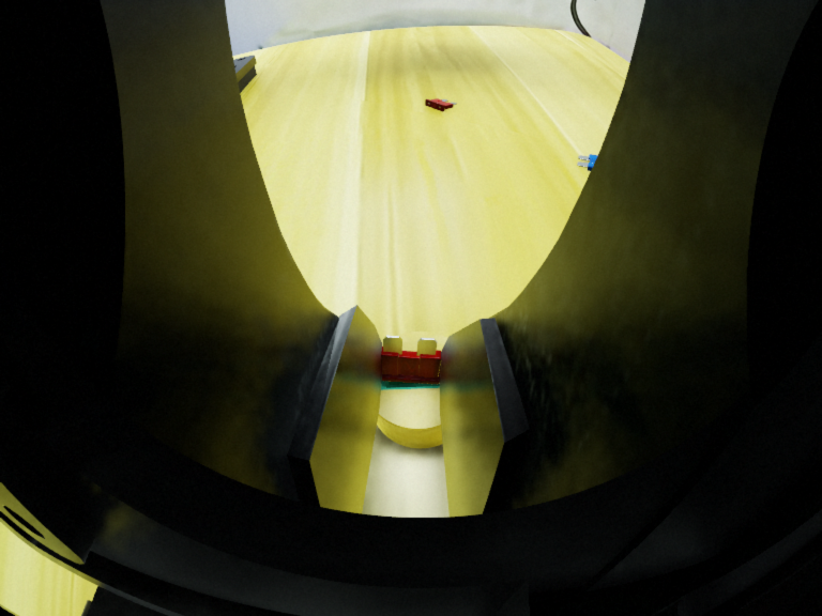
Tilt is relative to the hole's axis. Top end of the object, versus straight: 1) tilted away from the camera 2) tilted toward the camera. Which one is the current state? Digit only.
1
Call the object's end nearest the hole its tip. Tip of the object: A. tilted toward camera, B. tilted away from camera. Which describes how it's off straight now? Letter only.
A
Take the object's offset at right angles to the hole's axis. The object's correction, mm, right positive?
3.2 mm
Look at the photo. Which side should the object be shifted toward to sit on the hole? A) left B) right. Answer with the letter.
B
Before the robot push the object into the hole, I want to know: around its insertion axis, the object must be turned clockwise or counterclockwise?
Counterclockwise
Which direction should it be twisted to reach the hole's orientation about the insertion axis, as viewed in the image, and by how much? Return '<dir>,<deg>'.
counterclockwise,3.8
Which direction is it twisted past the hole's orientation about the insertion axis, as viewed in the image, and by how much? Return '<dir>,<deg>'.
clockwise,3.8
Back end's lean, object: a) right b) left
a
